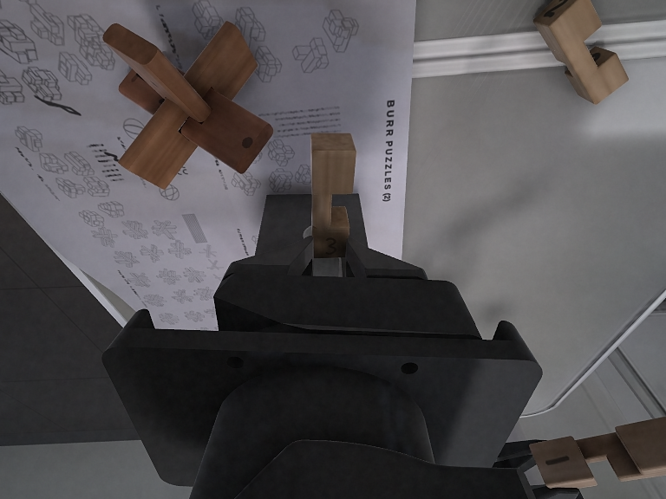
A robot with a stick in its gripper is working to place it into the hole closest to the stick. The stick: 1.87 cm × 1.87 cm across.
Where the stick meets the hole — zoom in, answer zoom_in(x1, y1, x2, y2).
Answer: zoom_in(230, 120, 430, 320)
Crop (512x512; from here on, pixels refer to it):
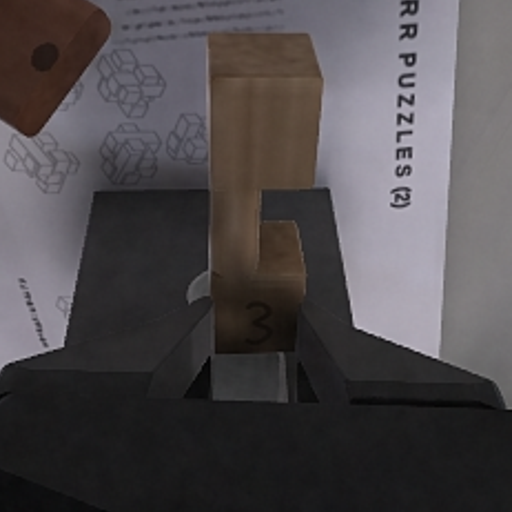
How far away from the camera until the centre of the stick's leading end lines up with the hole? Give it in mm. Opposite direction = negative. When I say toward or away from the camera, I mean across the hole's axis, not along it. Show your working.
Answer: Leading end at (253, 326), hole at (234, 386)
Gap along the axis ≈ 14.7 mm
Pushed straight in, it lands at (252, 373)
Its miss has a component of 13.6 px further from the camera
Scale that way ≈ 3.16 px/mm
Offset = 13.6 / 3.16 = 4.3 mm
Final answer: -4.3
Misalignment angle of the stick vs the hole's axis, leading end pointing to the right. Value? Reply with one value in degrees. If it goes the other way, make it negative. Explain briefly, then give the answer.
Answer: Leading end at (253, 326)
50 mm back along its center line: (260, 117)
If it were straight, that would be at (253, 118)
The difference has a component of 7.2 px to the right
At about 5.6 px/mm, that's 7.2 / 5.6 = 1.3 mm
Its tail end leans asin(1.3 / 50) = 1° that way, so its leading end points to the left
Final answer: -1
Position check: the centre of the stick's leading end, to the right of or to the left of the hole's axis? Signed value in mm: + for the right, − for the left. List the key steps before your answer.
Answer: Leading end at (253, 326), hole at (234, 386)
Gap along the axis ≈ 14.7 mm
Pushed straight in, it lands at (252, 373)
Its miss has a component of 18.1 px to the right
Scale that way ≈ 4.36 px/mm
Offset = 18.1 / 4.36 = 4.2 mm
Final answer: 4.2
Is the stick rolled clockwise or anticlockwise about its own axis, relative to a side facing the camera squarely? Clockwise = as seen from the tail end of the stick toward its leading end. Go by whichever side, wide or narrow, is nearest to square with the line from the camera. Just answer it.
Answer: Anticlockwise
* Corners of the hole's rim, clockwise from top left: (188, 354), (279, 352), (284, 421), (186, 424)
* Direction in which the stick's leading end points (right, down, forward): [-0.04, 0.74, 0.67]
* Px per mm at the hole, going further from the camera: 3.2
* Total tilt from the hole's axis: 2°
